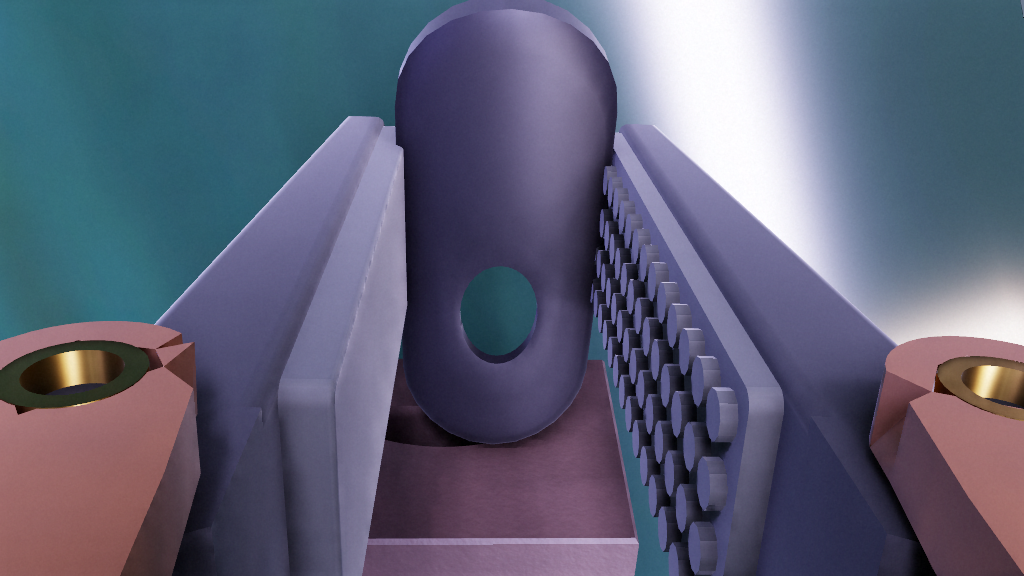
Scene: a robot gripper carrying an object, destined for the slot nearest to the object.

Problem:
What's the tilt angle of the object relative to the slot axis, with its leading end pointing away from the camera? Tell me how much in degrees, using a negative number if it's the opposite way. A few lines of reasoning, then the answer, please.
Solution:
If it were straight, the object would be seen about 49° from end-on
It's seen about 47° from end-on
Its back end leans 49 - 47 = 2° toward the camera, so its leading end points away from the camera
So: 2
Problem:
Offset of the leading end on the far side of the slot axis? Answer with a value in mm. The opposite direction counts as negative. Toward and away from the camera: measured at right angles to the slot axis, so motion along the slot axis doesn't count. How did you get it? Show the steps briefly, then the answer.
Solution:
Leading end at (492, 432), slot at (444, 425)
Gap along the axis ≈ 1.0 mm
Pushed straight in, it lands at (492, 437)
Its miss has a component of 12.4 px toward the camera
Scale that way ≈ 4.99 px/mm
Offset = 12.4 / 4.99 = 2.5 mm
So: -2.5
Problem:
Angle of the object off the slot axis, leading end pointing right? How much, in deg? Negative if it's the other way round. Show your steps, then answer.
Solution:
Leading end at (492, 432)
50 mm back along its center line: (507, 69)
If it were straight, that would be at (501, 65)
The difference has a component of 5.8 px right
At about 9.7 px/mm, that's 5.8 / 9.7 = 0.6 mm
Its back end leans asin(0.6 / 50) = 1° that way, so its leading end points left
So: -1
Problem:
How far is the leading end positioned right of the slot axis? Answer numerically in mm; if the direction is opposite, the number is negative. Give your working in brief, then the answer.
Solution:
Leading end at (492, 432), slot at (444, 425)
Gap along the axis ≈ 1.0 mm
Pushed straight in, it lands at (492, 437)
Its miss has a component of 47.9 px right
Scale that way ≈ 7.46 px/mm
Offset = 47.9 / 7.46 = 6.4 mm
So: 6.4
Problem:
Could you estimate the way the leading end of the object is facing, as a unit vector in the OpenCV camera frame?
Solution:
[-0.04, 0.83, 0.55]
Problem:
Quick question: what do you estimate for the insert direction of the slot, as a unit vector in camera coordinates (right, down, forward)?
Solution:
[-0.03, 0.84, 0.54]
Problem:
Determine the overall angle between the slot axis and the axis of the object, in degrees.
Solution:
1°
